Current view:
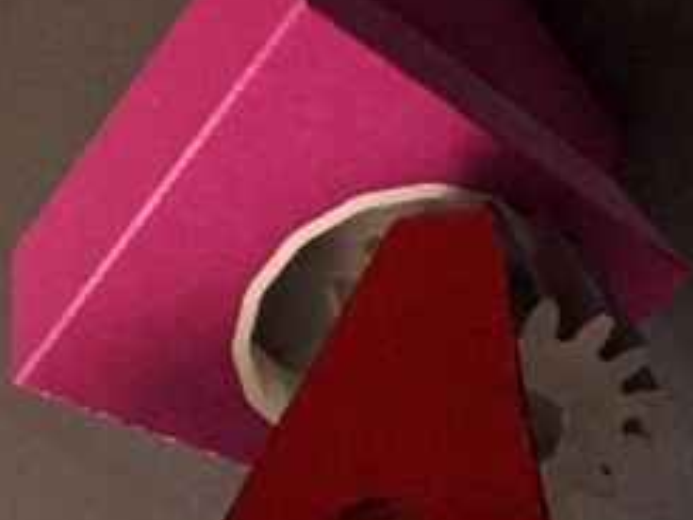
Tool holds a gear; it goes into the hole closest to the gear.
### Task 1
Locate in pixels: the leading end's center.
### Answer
(458, 325)
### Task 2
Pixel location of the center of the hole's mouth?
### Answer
(401, 329)
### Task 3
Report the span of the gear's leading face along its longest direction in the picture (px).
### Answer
289 px
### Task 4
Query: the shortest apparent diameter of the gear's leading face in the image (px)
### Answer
224 px
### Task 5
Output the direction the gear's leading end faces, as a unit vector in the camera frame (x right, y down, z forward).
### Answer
[-0.25, -0.54, 0.80]
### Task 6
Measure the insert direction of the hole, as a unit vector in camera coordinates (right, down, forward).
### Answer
[-0.31, -0.58, 0.75]
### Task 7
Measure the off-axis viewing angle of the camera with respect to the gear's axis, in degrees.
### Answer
39°
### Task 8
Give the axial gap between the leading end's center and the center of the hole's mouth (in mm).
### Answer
5 mm
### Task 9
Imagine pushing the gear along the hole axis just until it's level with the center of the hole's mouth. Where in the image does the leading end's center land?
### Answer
(448, 307)
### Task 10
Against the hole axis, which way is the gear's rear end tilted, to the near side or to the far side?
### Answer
Near side
